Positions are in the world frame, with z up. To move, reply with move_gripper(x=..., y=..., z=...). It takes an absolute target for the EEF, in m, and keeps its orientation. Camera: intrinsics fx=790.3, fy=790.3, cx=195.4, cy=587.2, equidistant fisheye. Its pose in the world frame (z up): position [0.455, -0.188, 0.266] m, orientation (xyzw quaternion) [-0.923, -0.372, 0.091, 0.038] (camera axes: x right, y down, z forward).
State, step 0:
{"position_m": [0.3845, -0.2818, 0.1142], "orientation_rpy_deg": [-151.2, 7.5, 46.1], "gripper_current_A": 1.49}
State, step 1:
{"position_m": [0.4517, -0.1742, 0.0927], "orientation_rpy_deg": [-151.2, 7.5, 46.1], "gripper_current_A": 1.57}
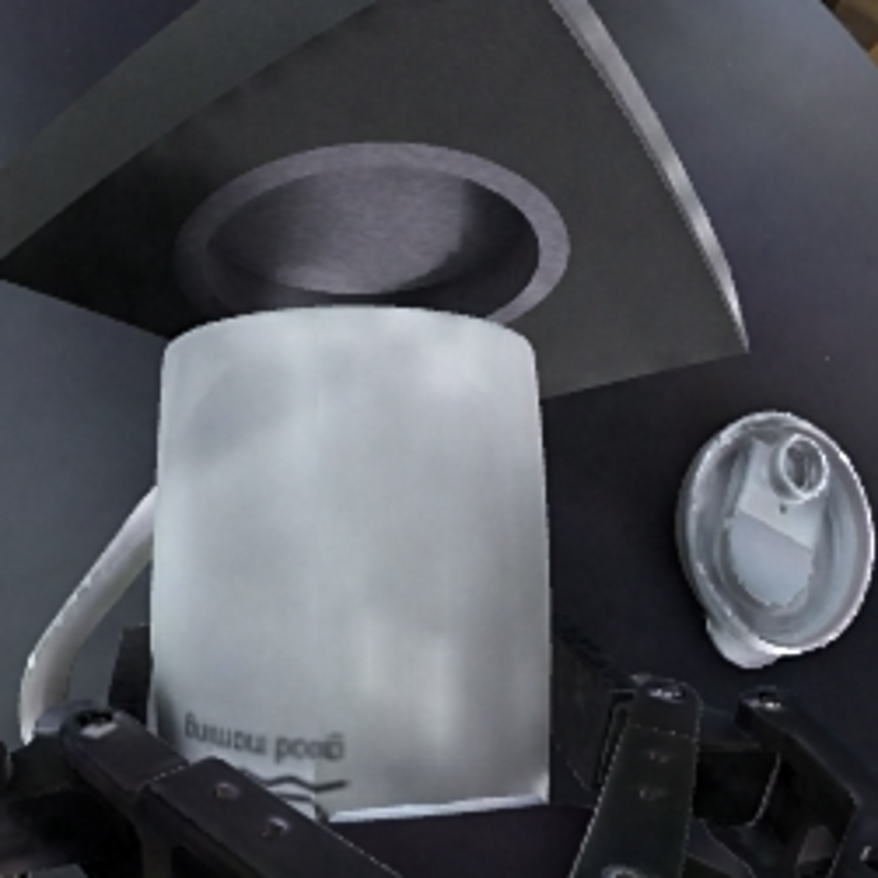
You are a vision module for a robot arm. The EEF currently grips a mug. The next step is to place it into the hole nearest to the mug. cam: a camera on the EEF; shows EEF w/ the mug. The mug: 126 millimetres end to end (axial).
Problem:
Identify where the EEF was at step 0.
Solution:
[0.3845, -0.2818, 0.1142]
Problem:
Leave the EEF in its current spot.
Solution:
move_gripper(x=0.4517, y=-0.1742, z=0.0927)
